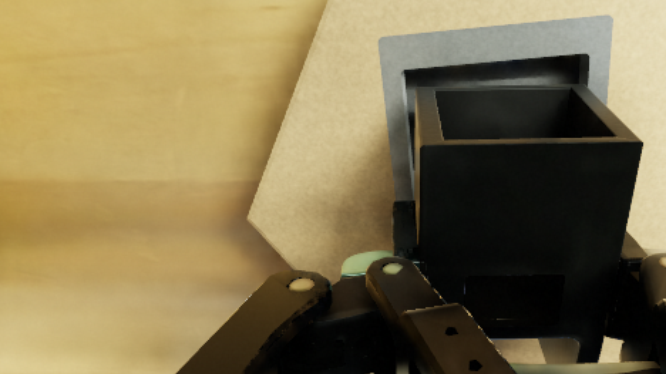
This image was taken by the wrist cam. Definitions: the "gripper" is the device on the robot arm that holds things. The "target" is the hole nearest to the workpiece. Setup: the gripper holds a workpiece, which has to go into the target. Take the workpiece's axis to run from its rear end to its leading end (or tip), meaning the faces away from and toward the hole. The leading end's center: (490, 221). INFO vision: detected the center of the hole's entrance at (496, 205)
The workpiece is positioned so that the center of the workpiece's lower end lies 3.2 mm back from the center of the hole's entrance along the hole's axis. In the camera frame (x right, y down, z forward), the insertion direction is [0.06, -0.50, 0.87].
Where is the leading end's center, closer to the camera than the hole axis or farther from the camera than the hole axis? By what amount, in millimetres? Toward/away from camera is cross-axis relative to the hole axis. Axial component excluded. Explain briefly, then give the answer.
Leading end at (490, 221), hole at (496, 205)
Gap along the axis ≈ 3.2 mm
Pushed straight in, it lands at (489, 215)
Its miss has a component of 9.3 px farther from the camera
Scale that way ≈ 2.95 px/mm
Offset = 9.3 / 2.95 = 3.2 mm
Answer: Farther, 3.2 mm

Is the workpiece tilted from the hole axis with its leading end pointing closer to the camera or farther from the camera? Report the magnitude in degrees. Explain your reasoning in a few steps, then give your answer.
Leading end at (490, 221)
30 mm back along its center line: (507, 278)
If it were straight, that would be at (499, 279)
The difference has a component of 0.1 px closer to the camera
At about 3.27 px/mm, that's 0.1 / 3.27 = 0.0 mm
Its rear end leans asin(0.0 / 30) = 0° that way
Answer: 0°

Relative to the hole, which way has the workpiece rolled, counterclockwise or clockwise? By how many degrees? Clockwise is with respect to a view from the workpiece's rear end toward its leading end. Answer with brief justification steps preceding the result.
Across its leading end, its midline runs from (414, 221) to (566, 220)
Matched to the hole, that would run from (414, 228) to (567, 214)
So it's rolled about 5° clockwise
Answer: Clockwise, 5°

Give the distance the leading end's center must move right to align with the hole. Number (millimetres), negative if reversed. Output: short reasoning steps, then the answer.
Leading end at (490, 221), hole at (496, 205)
Gap along the axis ≈ 3.2 mm
Pushed straight in, it lands at (489, 215)
Its miss has a component of 8.6 px left
Scale that way ≈ 3.41 px/mm
Offset = 8.6 / 3.41 = 2.5 mm
Answer: 2.5

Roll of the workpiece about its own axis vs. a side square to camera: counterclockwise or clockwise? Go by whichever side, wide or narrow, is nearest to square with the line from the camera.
Clockwise

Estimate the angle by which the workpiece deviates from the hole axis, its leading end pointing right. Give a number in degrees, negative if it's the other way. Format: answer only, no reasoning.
-4

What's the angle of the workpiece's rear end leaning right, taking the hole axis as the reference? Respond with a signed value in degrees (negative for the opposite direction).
4

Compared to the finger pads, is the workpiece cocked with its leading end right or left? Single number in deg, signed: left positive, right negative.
-1

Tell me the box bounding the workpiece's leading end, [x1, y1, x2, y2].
[413, 83, 586, 331]

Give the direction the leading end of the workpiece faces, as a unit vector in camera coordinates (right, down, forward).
[-0.01, -0.48, 0.88]

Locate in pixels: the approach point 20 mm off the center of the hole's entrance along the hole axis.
(502, 240)
